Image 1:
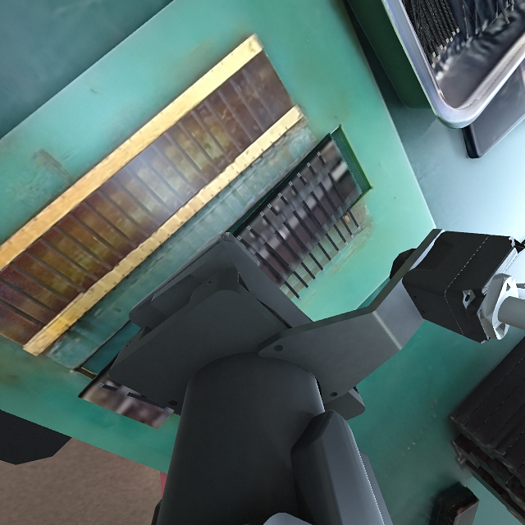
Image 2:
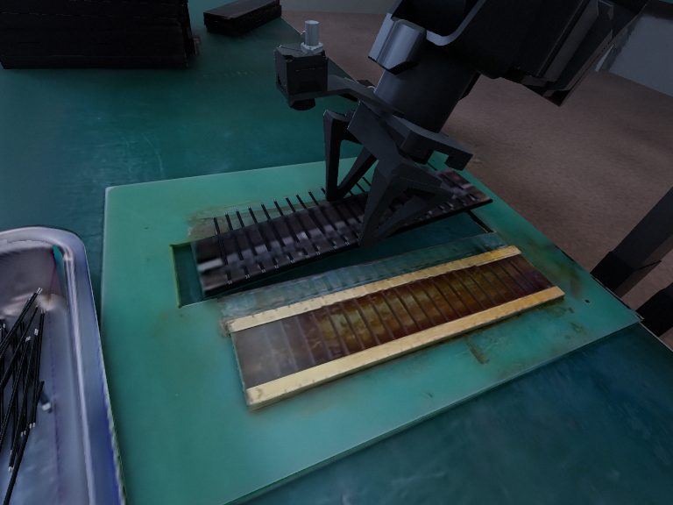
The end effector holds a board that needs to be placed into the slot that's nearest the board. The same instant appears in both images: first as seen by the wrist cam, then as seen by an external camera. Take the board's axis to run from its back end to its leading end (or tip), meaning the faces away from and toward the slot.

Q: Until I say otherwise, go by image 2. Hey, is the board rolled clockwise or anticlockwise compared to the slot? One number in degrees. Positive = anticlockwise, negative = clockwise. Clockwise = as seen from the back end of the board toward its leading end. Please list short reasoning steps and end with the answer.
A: Across its leading end, its midline runs from (197, 270) to (469, 185)
Matched to the slot, that would run from (196, 267) to (472, 187)
So it's rolled about 2° anticlockwise
Answer: 2
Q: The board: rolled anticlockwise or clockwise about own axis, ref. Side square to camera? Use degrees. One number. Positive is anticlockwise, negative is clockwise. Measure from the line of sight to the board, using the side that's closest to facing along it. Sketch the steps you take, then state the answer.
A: Across its leading end, its midline runs from (197, 270) to (469, 185)
Square to the camera, that would run from (203, 219) to (502, 225)
So it's rolled about 27° anticlockwise
Answer: 27
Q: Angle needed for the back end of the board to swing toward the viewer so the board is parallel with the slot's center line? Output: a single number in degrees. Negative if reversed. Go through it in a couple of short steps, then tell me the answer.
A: If it were straight, the board would be seen about 51° from end-on
It's seen about 50° from end-on
Its back end leans 51 - 50 = 1° toward the viewer, so its leading end points away from the viewer
Answer: -1
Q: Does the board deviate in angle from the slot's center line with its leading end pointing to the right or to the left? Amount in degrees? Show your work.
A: Leading end at (350, 222)
10 mm back along its center line: (350, 213)
If it were straight, that would be at (352, 213)
The difference has a component of 1.3 px to the left
At about 1.14 px/mm, that's 1.3 / 1.14 = 1.1 mm
Its back end leans asin(1.1 / 10) = 6° that way, so its leading end points to the right
Answer: 6° right
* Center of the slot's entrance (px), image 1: (241, 268)
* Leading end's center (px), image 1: (245, 274)
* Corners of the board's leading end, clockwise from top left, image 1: (327, 133), (360, 192), (157, 426), (78, 394)
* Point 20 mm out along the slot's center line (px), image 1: (247, 274)
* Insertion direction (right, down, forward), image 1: [-0.33, -0.25, 0.91]
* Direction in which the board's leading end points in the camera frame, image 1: [-0.43, -0.20, 0.88]
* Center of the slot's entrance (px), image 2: (347, 237)
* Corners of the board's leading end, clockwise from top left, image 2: (191, 244), (449, 169), (492, 202), (204, 300)
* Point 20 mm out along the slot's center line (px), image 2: (350, 221)
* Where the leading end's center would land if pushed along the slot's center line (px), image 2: (347, 237)
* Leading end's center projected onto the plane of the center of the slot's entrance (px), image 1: (240, 268)
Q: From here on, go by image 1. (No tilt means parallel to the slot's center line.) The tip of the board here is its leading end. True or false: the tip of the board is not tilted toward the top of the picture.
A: True
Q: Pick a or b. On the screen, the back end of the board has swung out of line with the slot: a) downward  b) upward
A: b
